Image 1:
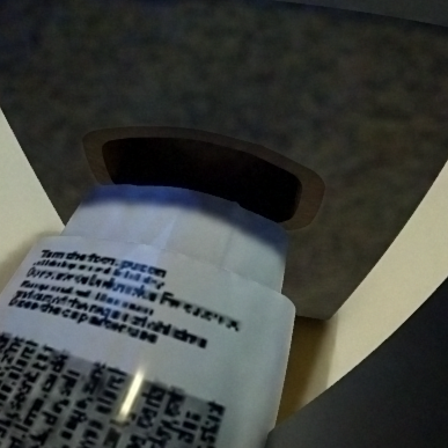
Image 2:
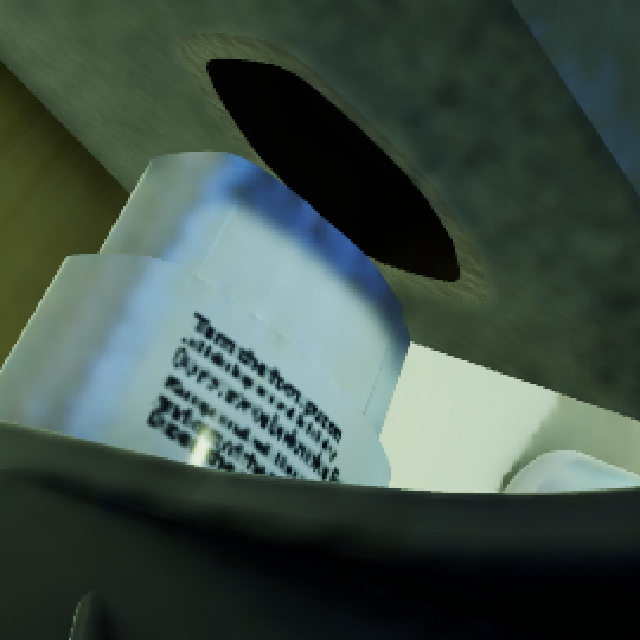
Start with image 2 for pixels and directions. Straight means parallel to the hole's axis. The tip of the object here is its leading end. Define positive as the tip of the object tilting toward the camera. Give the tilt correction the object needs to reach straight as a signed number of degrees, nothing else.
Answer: 9.5
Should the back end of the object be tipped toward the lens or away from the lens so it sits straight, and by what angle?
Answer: Away from the lens, 9.5°
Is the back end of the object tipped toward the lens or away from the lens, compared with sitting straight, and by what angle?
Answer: Toward the lens, 9.5°
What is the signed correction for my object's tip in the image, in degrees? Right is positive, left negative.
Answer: 8.8°
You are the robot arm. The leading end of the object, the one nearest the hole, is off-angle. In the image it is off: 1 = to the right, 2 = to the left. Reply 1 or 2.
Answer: 2
